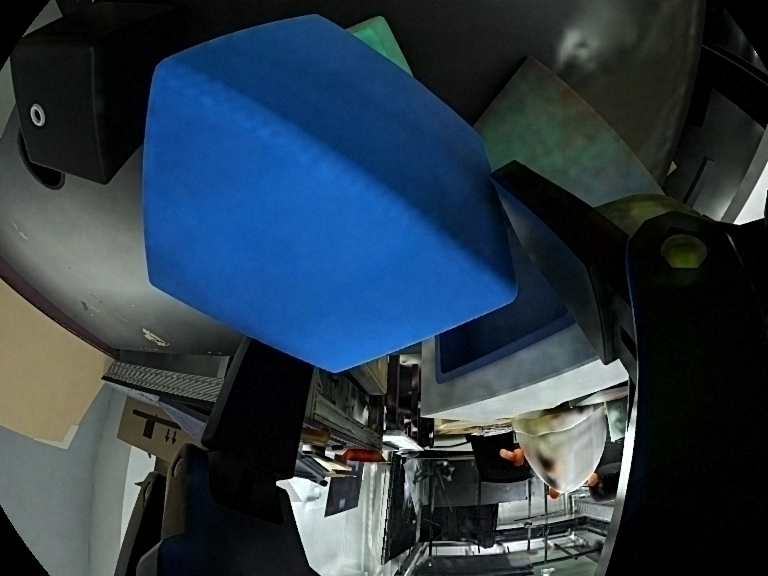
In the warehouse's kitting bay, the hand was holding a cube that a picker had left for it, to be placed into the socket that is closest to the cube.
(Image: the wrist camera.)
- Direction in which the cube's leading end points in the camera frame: [0.79, 0.44, 0.42]
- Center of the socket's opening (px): [484, 276]
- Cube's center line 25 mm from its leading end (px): [331, 204]
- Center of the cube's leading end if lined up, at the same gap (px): [393, 241]
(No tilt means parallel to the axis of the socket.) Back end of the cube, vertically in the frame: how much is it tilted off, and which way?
12°, up
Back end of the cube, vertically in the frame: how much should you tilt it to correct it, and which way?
12°, down
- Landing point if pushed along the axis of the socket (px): [514, 294]
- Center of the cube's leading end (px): [412, 255]
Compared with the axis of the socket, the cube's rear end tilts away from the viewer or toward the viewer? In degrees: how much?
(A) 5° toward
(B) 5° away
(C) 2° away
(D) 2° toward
A
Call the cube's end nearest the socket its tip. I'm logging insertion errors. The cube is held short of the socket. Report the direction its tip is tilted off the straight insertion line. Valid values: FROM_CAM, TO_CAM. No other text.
FROM_CAM
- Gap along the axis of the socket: 38 mm
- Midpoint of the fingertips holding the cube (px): [383, 269]
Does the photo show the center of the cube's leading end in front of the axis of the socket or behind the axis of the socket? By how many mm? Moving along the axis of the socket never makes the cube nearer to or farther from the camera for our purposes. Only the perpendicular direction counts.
In front, 19 mm
